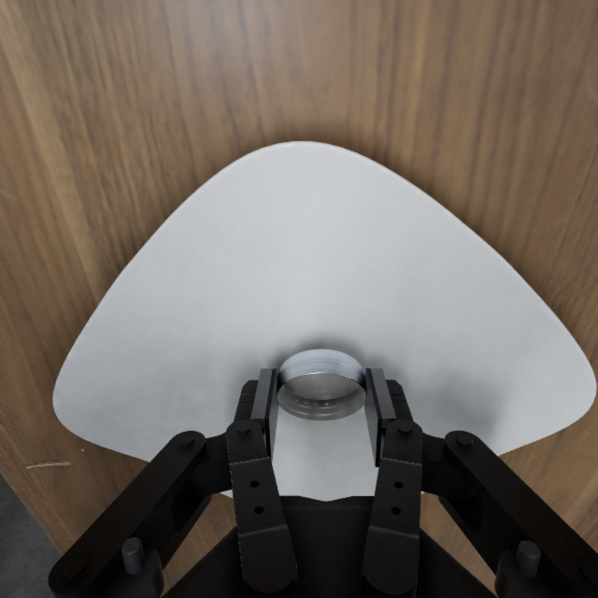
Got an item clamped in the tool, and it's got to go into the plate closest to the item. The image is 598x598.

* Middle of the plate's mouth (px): [318, 391]
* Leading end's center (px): [320, 373]
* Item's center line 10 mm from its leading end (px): [321, 392]
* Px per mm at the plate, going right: 2.1
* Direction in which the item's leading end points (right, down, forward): [0.02, -0.73, 0.69]
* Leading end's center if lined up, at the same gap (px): [318, 403]
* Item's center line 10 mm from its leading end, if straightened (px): [321, 390]
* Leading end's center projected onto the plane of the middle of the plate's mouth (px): [320, 361]
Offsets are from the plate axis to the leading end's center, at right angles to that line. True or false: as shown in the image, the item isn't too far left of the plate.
True
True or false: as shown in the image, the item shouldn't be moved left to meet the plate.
False
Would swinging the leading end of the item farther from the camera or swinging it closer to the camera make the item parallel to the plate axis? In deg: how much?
Farther, 8.8°
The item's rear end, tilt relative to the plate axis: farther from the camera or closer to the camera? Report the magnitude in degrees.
Farther, 8.8°
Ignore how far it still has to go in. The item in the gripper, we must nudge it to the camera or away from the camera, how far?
Away from the camera, 20.9 mm.
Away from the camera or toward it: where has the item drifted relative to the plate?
Toward it
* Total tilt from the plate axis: 8.8°
